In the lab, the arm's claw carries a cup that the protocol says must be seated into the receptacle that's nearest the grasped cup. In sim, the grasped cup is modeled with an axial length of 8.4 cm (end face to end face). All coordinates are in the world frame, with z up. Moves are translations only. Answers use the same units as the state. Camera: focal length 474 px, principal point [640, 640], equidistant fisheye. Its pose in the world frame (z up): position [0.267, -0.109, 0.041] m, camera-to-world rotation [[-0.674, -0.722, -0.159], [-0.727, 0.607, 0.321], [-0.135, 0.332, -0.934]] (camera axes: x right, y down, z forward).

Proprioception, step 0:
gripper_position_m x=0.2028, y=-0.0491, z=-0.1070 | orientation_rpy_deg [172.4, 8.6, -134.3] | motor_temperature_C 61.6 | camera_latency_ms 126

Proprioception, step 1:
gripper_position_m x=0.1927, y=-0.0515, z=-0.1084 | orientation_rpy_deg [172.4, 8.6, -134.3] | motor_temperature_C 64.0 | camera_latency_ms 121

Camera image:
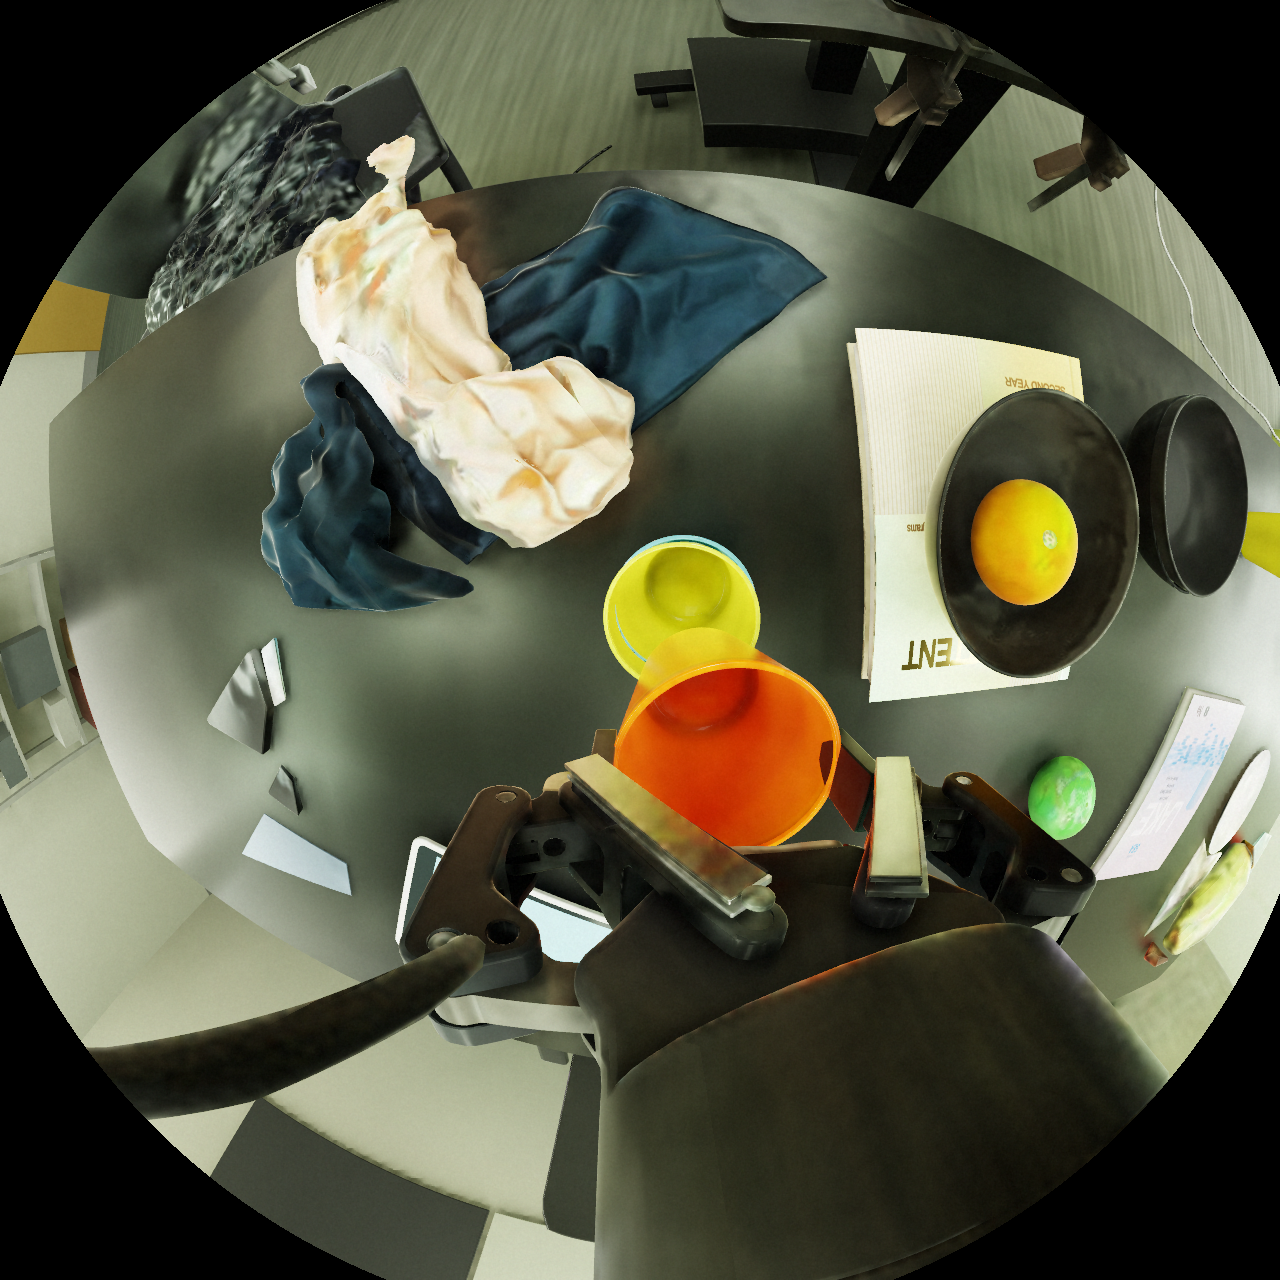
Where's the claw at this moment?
x=0.1927, y=-0.0515, z=-0.1084
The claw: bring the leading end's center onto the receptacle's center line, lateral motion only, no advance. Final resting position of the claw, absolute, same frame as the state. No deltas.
x=0.2191, y=-0.0622, z=-0.1084
